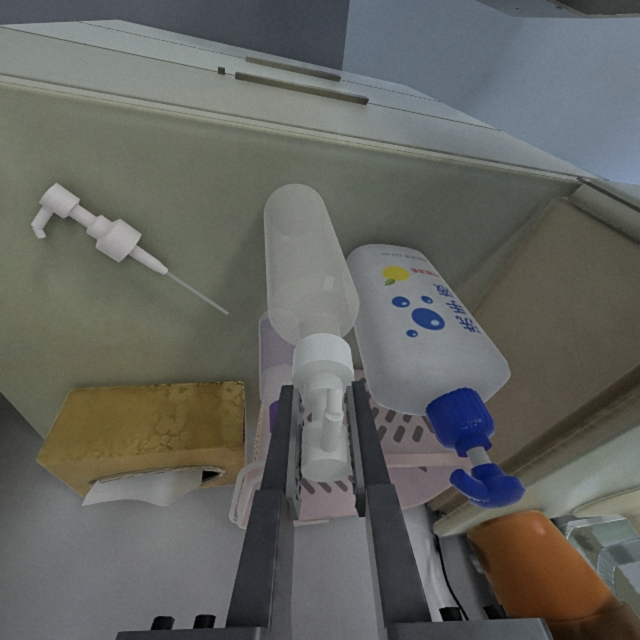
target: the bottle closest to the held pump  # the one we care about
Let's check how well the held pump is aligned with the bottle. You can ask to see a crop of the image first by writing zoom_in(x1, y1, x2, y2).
zoom_in(230, 300, 470, 540)
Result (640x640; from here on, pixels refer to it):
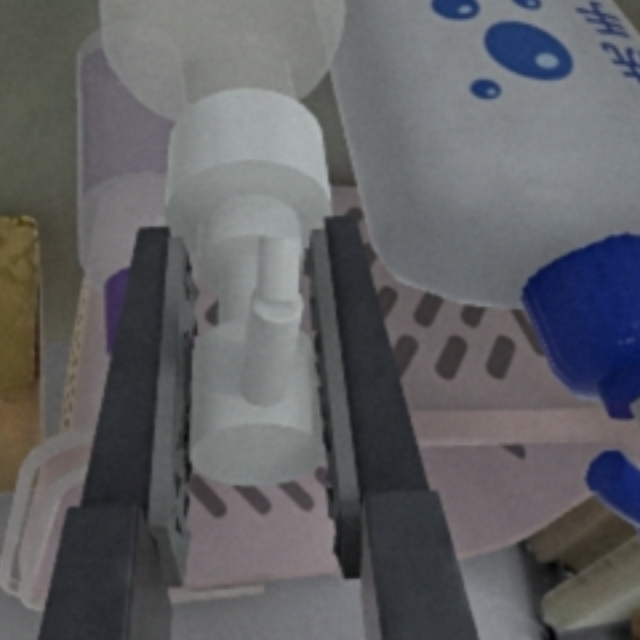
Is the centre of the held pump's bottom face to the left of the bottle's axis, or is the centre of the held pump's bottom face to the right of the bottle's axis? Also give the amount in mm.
Left, 0.3 mm
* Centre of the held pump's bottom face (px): (245, 143)
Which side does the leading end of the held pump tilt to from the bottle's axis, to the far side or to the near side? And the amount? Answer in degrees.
Far side, 8.7 degrees
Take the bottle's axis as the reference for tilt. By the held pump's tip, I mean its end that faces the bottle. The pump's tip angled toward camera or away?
away
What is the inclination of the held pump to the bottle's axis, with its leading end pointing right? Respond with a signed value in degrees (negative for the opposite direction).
5.8
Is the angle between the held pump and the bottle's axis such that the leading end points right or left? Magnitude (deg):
Right, 5.8 degrees
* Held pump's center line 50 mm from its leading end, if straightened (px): (309, 465)
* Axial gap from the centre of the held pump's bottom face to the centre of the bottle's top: 14.1 mm
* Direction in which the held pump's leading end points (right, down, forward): [-0.03, -0.60, 0.80]
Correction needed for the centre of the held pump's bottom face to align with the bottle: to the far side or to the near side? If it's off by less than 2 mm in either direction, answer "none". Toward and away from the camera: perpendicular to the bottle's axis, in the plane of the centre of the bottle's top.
none
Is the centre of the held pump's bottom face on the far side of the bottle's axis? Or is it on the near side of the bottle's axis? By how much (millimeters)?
Far side, 0.3 mm
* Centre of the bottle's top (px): (235, 79)
